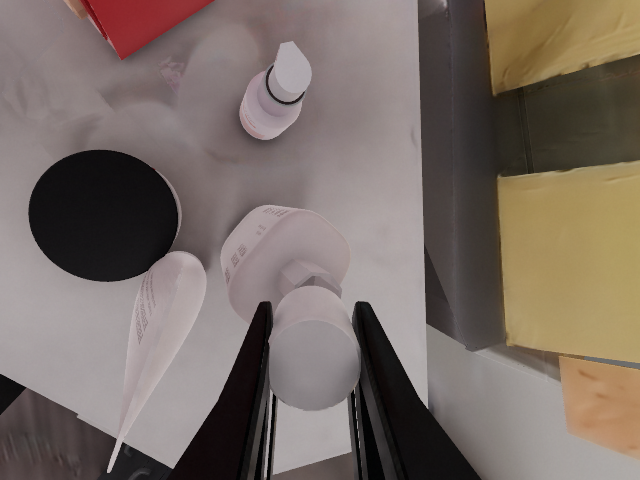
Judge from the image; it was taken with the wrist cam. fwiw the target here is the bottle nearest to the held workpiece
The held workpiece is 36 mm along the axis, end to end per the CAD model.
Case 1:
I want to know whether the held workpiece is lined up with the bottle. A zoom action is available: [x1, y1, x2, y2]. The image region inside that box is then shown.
[210, 180, 400, 370]
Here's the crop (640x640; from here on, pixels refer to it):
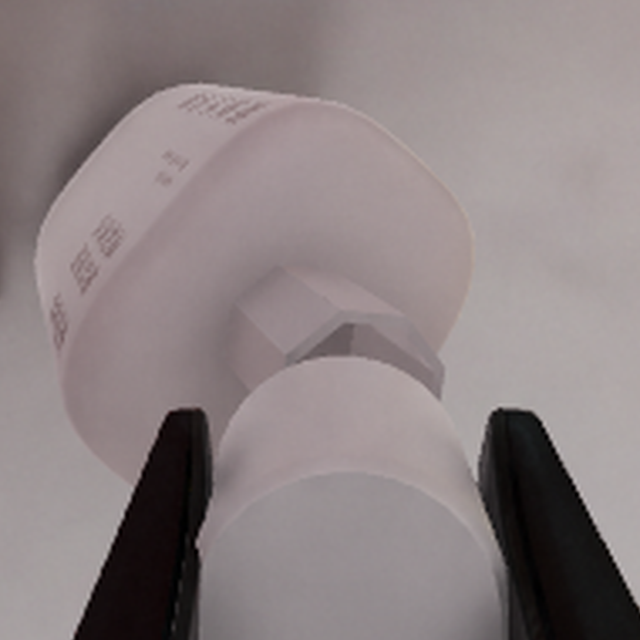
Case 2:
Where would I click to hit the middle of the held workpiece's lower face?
(341, 479)
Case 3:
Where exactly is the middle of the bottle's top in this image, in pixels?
(362, 395)
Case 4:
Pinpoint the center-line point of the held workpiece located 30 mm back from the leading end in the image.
(345, 593)
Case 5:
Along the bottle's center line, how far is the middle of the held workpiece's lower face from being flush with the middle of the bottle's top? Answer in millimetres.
13.3 mm
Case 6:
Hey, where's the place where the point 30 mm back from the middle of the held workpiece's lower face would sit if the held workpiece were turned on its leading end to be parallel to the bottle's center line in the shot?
(444, 604)
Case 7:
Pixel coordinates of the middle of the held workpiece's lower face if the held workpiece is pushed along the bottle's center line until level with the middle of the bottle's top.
(308, 441)
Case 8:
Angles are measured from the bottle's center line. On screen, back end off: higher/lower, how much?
Higher, 3°
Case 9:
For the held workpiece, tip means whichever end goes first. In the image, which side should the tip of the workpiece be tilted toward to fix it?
Left
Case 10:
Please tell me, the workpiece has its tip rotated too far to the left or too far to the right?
Too far to the right.
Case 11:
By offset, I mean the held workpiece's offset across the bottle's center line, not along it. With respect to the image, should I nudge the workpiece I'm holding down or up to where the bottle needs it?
up
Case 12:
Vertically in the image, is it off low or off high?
Low
